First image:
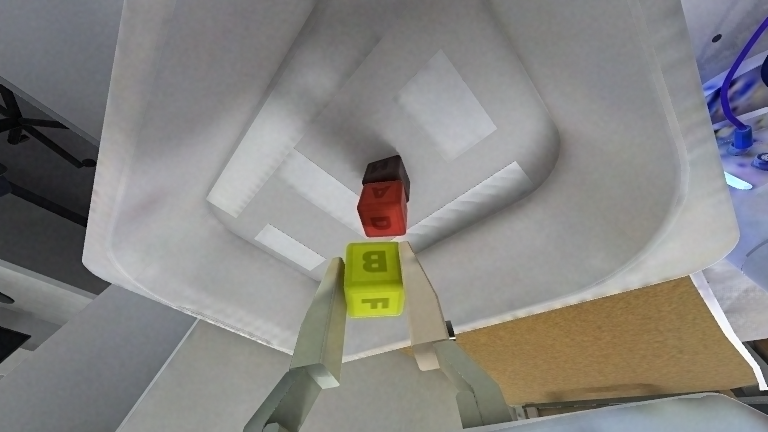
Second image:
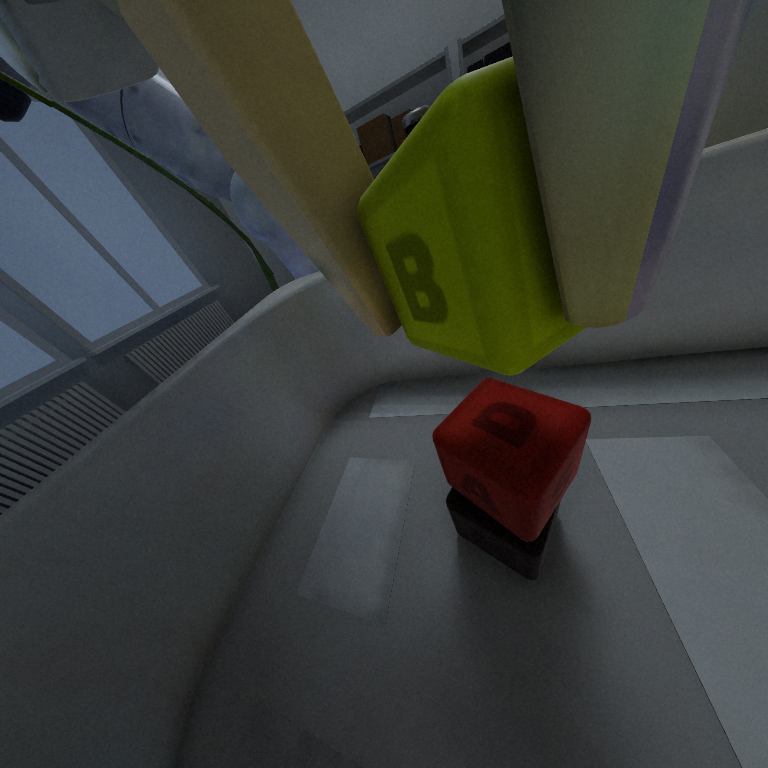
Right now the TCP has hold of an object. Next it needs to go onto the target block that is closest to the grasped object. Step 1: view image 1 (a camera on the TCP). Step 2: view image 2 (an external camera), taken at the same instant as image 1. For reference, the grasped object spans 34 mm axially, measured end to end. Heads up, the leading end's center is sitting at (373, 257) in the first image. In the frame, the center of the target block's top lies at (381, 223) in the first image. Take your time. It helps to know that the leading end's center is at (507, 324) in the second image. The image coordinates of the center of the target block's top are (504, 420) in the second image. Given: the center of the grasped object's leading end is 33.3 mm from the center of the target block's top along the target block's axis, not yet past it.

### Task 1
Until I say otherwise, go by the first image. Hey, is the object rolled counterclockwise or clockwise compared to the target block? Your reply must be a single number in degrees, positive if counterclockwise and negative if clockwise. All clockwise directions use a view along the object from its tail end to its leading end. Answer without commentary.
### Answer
-13
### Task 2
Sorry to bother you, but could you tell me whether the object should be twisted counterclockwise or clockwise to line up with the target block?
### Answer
Counterclockwise
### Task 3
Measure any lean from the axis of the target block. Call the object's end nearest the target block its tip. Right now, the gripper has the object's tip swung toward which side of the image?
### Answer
Left
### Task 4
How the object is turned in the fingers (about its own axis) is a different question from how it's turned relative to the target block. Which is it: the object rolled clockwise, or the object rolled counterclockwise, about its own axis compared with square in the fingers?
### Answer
Clockwise
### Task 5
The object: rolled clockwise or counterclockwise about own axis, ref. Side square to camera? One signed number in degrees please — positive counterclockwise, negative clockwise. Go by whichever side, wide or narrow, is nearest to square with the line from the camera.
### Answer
-2
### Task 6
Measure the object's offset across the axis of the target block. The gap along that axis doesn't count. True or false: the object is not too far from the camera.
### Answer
False
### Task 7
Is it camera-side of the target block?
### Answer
No.
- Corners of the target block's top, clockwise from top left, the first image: (356, 209), (399, 205), (405, 236), (366, 238)
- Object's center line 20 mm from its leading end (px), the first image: (374, 282)
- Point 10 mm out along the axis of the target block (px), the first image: (380, 232)
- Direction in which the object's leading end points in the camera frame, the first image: [-0.07, -0.66, 0.75]
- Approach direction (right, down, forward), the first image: [0.11, -0.66, 0.75]
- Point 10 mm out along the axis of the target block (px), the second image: (503, 396)
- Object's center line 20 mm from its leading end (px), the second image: (487, 224)
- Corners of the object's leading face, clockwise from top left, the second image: (410, 348), (503, 292), (657, 286), (514, 386)
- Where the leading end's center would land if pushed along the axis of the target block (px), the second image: (510, 422)
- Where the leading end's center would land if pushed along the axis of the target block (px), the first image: (379, 223)
